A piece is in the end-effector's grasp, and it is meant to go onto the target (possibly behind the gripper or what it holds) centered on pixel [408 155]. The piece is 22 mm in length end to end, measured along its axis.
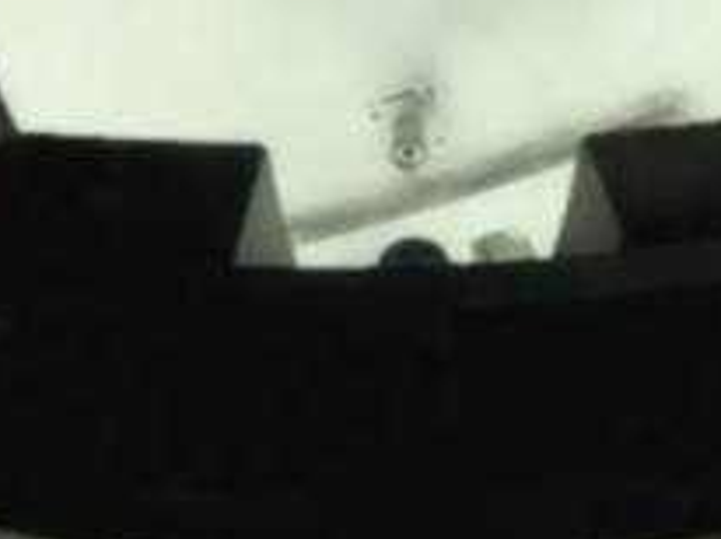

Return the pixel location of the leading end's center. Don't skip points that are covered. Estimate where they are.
[413, 264]
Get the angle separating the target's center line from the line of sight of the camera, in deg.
27.7
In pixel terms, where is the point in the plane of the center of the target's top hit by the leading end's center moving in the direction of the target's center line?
[410, 180]
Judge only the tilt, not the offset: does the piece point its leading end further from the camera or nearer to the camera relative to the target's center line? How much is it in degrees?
Unclear from this view: somewhere between 28.0° nearer and 1.0° further. A closer look or another angle would help.
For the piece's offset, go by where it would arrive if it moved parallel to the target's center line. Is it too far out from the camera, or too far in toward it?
Too far out from the camera, 7 mm.
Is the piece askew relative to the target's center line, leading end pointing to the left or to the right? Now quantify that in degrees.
Unclear from this view: probably between 19.0° left and 11.0° right. I'd look again from closer, or from another side.
